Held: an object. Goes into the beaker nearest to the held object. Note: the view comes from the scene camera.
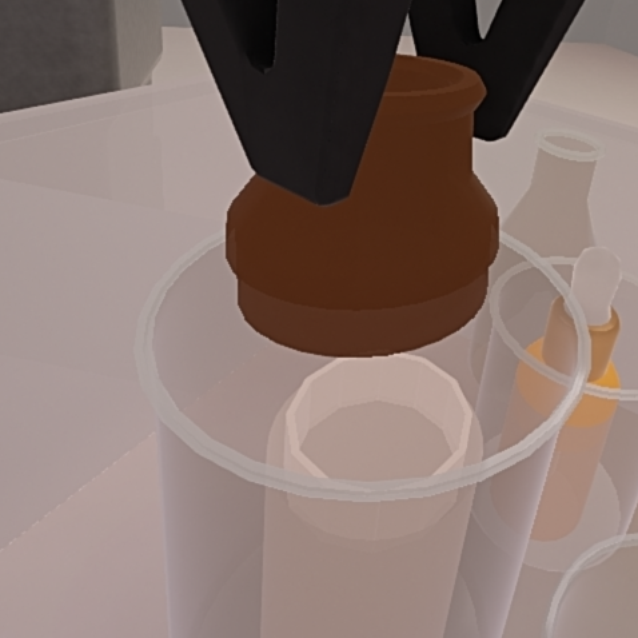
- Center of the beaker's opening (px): (382, 297)
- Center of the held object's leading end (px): (368, 279)
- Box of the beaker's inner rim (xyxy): [150, 202, 580, 478]
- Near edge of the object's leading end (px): (356, 358)
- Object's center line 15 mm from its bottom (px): (369, 192)
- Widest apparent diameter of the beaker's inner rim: 430 px
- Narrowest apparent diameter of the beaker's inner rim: 275 px
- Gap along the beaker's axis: 5.6 mm
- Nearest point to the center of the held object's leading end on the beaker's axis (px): (386, 269)
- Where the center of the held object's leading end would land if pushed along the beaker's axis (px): (365, 307)

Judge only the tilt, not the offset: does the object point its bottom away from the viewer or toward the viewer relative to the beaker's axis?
Toward

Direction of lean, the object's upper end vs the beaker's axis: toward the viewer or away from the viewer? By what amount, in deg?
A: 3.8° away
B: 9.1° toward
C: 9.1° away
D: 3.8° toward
A

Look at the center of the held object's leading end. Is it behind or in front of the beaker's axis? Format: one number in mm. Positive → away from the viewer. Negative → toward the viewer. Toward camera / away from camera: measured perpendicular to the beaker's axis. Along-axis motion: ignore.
-3.0

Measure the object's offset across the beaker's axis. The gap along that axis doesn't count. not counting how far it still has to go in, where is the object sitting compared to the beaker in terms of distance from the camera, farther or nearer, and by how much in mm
nearer, 3.0 mm

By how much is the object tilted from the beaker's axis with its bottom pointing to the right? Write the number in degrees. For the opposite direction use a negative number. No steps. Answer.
4.5

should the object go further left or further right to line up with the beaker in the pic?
further right

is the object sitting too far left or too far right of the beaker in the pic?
too far left
